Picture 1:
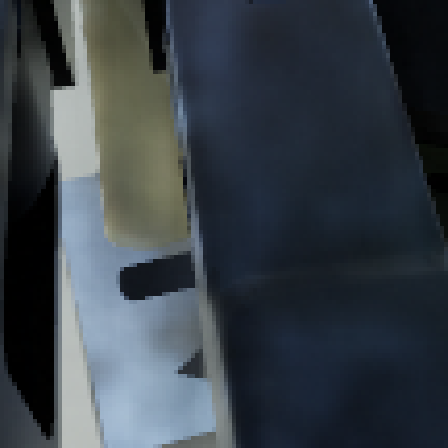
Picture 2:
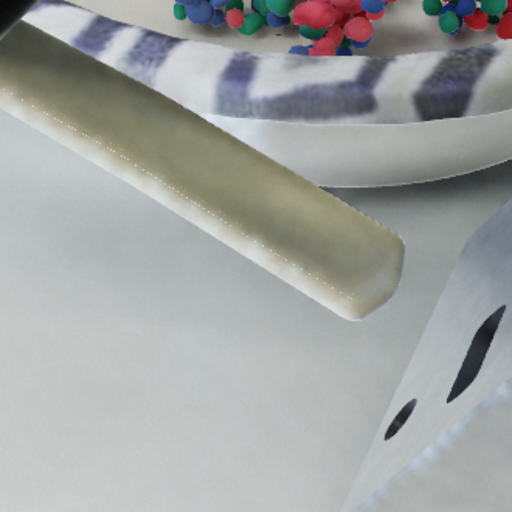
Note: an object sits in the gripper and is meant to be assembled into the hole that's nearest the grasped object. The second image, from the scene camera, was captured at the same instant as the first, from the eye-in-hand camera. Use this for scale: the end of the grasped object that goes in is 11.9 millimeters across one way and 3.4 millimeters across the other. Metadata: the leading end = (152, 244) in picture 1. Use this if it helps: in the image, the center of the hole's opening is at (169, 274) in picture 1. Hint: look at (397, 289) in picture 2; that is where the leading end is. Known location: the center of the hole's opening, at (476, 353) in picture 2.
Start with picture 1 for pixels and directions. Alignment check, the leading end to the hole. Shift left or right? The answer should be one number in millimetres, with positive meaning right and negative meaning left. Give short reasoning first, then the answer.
Leading end at (152, 244), hole at (169, 274)
Gap along the axis ≈ 11.8 mm
Pushed straight in, it lands at (156, 292)
Its miss has a component of 14.6 px left
Scale that way ≈ 7.06 px/mm
Offset = 14.6 / 7.06 = 2.1 mm
Answer: 2.1

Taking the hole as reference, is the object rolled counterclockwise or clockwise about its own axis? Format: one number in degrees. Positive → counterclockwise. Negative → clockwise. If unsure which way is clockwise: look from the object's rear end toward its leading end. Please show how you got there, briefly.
Across its leading end, its midline runs from (114, 247) to (190, 241)
Matched to the hole, that would run from (115, 253) to (188, 236)
So it's rolled about 11° clockwise
Answer: -11

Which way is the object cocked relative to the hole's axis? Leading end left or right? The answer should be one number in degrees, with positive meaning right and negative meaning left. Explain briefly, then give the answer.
Leading end at (152, 244)
30 mm back along its center line: (135, 65)
If it were straight, that would be at (140, 93)
The difference has a component of 3.4 px left
At about 8.7 px/mm, that's 3.4 / 8.7 = 0.4 mm
Its rear end leans asin(0.4 / 30) = 1° that way, so its leading end points right
Answer: 1

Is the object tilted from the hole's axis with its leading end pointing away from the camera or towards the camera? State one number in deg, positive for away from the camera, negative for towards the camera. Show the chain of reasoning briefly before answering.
If it were straight, the object would be seen about 35° from end-on
It's seen about 44° from end-on
Its rear end leans 44 - 35 = 9° away from the camera, so its leading end points towards the camera
Answer: -9

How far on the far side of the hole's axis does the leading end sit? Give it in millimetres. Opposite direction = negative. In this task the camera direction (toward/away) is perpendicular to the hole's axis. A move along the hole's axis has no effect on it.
-2.8

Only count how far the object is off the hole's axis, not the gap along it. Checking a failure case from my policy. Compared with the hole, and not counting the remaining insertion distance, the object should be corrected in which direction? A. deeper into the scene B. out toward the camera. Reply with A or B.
A

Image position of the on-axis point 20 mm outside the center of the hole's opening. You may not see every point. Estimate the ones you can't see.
(164, 189)

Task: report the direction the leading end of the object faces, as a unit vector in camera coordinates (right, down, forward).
[0.02, 0.84, 0.55]

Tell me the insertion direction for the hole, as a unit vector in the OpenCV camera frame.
[-0.02, 0.74, 0.67]

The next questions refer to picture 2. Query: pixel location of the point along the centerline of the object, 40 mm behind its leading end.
(63, 87)

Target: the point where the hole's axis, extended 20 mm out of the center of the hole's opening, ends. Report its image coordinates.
(331, 240)

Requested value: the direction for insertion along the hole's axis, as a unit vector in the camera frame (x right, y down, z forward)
[0.76, 0.60, 0.24]

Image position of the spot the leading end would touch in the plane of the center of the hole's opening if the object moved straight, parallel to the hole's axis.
(483, 356)
